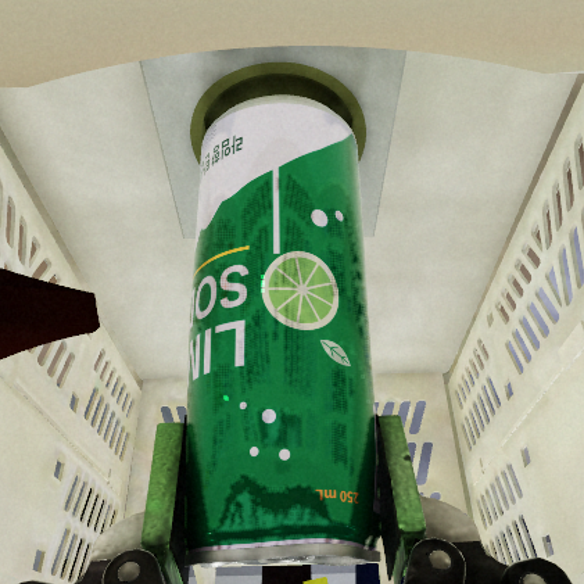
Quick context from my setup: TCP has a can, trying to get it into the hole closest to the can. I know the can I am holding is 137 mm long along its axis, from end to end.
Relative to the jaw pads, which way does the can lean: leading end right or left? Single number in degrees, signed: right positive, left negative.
1.4

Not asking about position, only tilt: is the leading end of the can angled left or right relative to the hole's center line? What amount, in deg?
0.1 deg left

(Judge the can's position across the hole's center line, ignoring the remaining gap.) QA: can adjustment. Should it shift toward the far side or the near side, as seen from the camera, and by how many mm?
Far side, 5.3 mm

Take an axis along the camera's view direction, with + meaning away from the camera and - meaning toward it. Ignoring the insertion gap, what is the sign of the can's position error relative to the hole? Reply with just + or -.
-

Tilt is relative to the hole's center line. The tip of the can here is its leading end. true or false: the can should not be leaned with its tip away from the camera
false

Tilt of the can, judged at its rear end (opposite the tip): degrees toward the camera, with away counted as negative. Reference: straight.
-10.4°
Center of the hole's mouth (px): (278, 142)
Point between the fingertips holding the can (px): (282, 432)
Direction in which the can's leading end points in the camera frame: [-0.02, -0.94, 0.34]
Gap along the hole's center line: 6.6 mm
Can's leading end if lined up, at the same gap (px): (278, 155)
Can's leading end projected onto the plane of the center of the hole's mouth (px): (279, 130)
